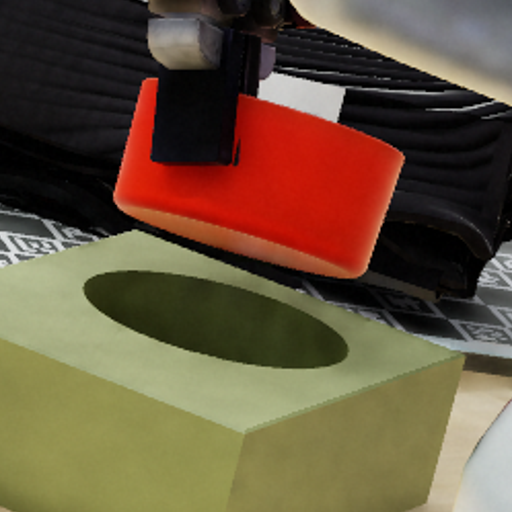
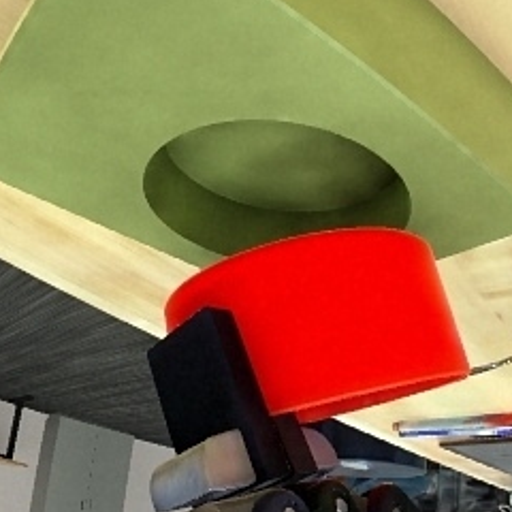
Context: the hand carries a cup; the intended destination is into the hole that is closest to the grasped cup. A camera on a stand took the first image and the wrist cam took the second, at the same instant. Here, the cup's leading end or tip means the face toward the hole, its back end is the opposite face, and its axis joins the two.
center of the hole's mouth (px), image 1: (215, 318)
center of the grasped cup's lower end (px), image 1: (236, 242)
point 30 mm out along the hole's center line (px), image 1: (242, 214)
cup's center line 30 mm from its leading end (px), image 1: (268, 136)
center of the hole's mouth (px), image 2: (275, 206)
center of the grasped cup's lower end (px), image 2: (297, 279)
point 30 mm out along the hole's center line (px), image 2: (262, 309)
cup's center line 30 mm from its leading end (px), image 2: (324, 392)
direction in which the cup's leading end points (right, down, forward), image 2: [-0.22, -0.94, 0.25]
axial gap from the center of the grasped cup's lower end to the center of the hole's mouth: 19.7 mm
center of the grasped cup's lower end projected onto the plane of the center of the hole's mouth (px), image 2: (303, 214)
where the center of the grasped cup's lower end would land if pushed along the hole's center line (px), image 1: (219, 311)
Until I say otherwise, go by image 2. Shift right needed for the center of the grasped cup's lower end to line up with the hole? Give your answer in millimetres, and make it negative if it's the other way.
-7.9
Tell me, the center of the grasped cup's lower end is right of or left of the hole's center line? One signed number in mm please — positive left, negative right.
-7.9
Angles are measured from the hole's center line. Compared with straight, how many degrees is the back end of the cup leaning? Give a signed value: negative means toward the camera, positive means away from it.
+8°
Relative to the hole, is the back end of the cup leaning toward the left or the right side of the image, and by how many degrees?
Toward the right side, 19 degrees
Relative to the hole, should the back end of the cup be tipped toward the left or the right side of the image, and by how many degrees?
Toward the left side, 19 degrees
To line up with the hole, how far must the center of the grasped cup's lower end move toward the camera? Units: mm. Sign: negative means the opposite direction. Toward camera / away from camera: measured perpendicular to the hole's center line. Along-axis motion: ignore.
2.4
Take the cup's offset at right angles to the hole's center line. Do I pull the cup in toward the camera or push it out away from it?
Pull it in toward the camera, 2.4 mm.
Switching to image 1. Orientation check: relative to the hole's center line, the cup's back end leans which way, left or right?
right
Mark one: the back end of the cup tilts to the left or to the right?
right
